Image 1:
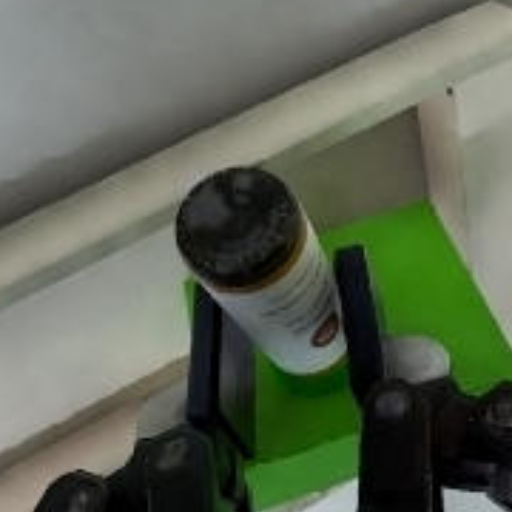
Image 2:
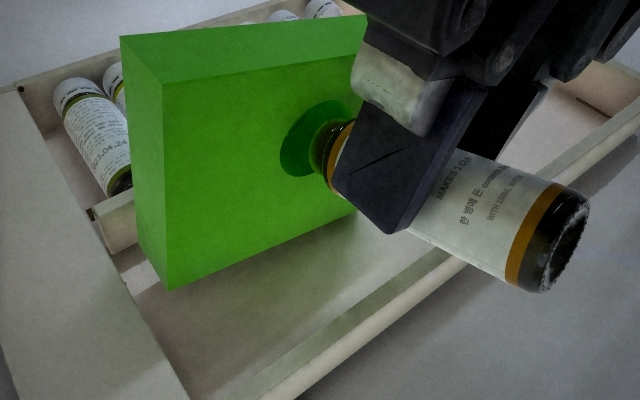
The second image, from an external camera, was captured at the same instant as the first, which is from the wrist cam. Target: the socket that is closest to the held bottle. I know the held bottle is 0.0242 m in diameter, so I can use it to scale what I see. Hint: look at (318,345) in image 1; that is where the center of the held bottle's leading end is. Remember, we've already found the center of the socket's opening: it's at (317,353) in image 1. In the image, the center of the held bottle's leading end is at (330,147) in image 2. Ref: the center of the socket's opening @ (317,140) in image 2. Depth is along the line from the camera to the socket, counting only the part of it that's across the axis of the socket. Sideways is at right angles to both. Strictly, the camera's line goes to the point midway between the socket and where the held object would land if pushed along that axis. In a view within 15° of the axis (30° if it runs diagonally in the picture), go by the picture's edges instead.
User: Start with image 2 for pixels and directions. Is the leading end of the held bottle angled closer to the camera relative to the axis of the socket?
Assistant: No
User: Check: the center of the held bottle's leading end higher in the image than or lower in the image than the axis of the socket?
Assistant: Higher
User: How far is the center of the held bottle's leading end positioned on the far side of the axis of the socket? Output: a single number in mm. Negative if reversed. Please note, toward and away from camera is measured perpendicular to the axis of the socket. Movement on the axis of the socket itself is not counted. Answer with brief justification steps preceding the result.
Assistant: Image 2: leading end at (330,147), socket at (317,140)
Image 1: leading end at (318,345), socket at (317,353)
Let g be the gap along the axis, d the offset away from image 2's camera, and s the offset downward in image 2
s ≈ -1.2 mm
In image 2 it looks 4.4 mm out along the axis: 0.82 g + 0.58 d = 4.4
In image 1 it looks 1.0 mm across the axis (right is positive): -0.68 d + 0.73 s = 1.0
Solving: g = 7.3 mm, d = -2.8 mm
Answer: -2.8
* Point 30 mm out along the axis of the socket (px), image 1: (290,286)
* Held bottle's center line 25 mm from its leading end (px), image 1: (295,311)
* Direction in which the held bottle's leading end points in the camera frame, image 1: [0.17, 0.38, 0.91]
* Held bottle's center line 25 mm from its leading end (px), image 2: (395,174)
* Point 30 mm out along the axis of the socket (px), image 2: (380,198)
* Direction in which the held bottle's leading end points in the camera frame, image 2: [-0.69, -0.38, 0.62]
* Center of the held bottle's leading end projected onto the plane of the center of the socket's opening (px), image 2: (316,133)
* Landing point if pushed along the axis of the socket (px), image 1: (324,360)
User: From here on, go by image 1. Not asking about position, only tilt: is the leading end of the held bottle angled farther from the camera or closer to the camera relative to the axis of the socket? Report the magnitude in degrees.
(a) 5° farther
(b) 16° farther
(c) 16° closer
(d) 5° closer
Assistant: b
